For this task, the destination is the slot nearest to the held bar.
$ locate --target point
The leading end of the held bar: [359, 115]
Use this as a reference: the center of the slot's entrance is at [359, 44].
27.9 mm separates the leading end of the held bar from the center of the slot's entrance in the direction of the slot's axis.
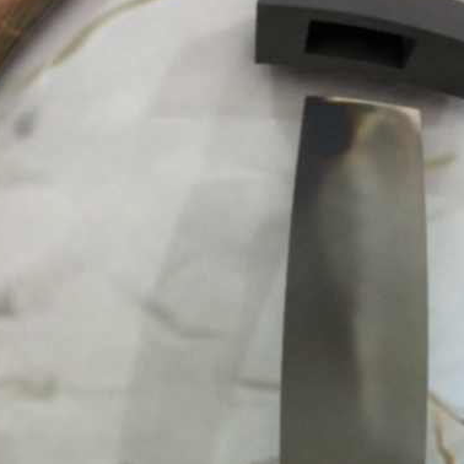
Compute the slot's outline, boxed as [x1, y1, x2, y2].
[303, 19, 418, 69]
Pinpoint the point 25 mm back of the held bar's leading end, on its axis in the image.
[357, 178]
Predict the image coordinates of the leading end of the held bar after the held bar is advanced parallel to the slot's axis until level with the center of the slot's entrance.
[361, 60]
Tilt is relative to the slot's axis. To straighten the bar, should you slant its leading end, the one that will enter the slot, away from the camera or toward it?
toward
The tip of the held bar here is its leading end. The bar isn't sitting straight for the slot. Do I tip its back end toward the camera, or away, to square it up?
Away
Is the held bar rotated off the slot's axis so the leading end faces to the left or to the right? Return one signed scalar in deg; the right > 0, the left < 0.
0
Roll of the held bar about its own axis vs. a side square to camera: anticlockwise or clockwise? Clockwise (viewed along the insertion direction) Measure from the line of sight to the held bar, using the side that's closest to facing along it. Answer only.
Clockwise
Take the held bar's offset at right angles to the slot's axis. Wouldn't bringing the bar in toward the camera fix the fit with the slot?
Yes
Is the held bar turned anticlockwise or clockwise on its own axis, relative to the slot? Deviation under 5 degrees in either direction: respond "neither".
neither
